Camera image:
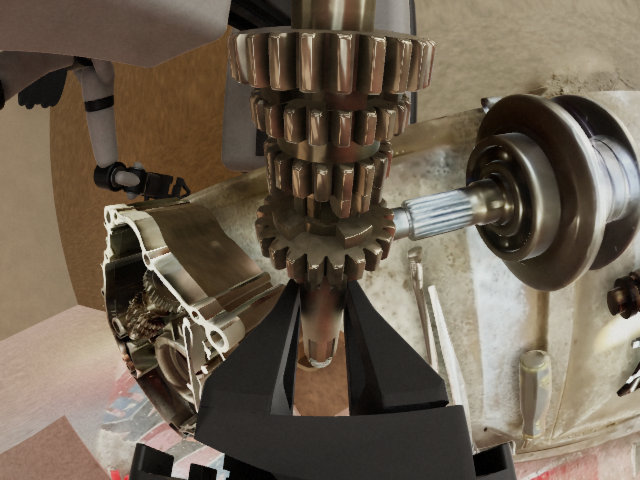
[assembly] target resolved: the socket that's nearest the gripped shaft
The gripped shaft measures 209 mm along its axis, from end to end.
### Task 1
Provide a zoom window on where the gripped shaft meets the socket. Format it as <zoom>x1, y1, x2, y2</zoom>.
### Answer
<zoom>270, 290, 380, 400</zoom>
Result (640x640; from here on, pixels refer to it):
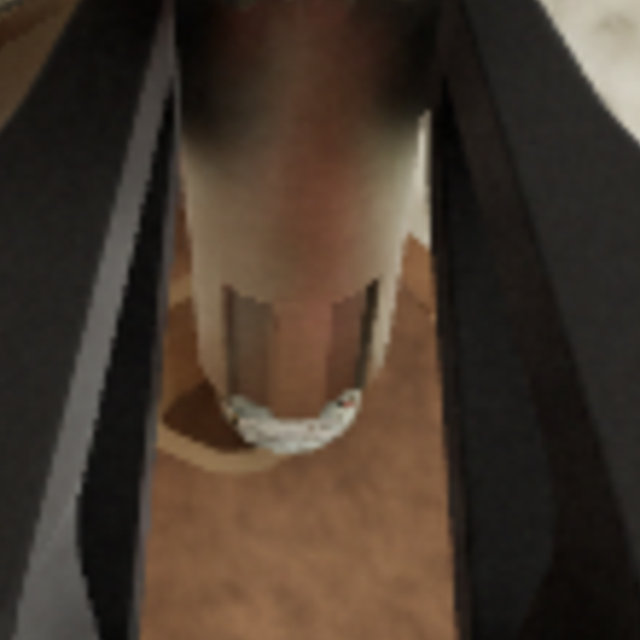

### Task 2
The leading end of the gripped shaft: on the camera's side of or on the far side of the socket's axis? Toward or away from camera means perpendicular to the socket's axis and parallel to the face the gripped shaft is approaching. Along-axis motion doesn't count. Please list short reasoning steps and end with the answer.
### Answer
Leading end at [288, 389], socket at [232, 366]
Gap along the axis ≈ 2.1 mm
Pushed straight in, it lands at [288, 396]
Its miss has a component of 30.0 px towards the camera
Scale that way ≈ 7.57 px/mm
Offset = 30.0 / 7.57 = 4.0 mm
Final answer: Camera's side
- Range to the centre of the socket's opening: 20.6 cm
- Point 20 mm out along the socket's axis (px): [229, 298]
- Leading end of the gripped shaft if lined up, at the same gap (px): [232, 359]
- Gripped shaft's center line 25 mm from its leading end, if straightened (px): [291, 305]
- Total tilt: 1°
